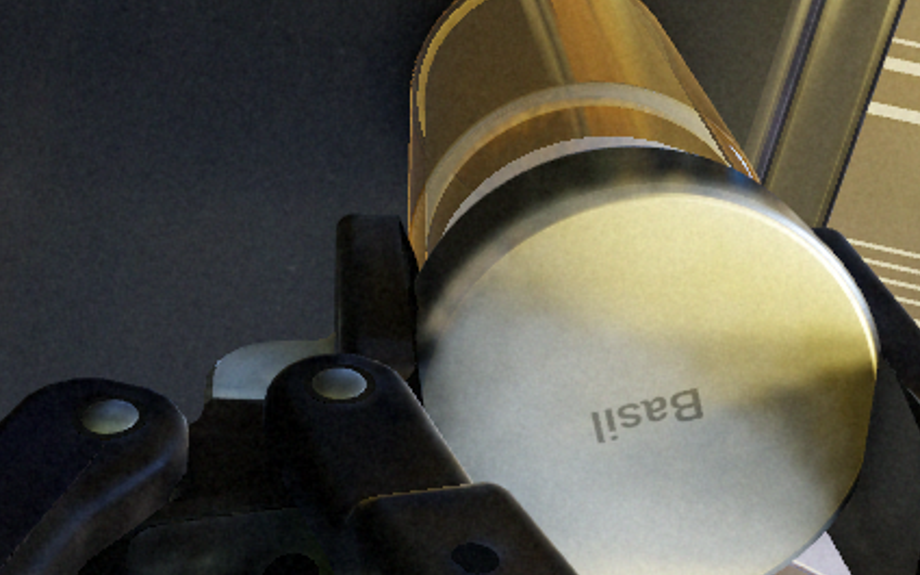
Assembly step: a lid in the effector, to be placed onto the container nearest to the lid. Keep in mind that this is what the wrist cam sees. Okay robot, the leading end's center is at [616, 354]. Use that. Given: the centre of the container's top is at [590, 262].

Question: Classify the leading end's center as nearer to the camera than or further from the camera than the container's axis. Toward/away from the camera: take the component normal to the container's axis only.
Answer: Nearer
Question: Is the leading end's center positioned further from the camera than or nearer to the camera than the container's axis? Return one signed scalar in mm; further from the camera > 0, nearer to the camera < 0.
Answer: -1.9
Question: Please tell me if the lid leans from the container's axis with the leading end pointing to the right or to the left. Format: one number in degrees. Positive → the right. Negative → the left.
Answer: -4.9
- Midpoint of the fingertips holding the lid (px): [578, 287]
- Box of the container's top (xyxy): [415, 95, 770, 418]
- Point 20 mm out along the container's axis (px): [611, 335]
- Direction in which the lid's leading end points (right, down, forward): [0.00, -0.29, 0.96]
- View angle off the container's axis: 23.6 deg
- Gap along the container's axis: 28.3 mm
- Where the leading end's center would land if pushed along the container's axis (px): [586, 248]
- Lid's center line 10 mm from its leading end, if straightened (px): [630, 402]
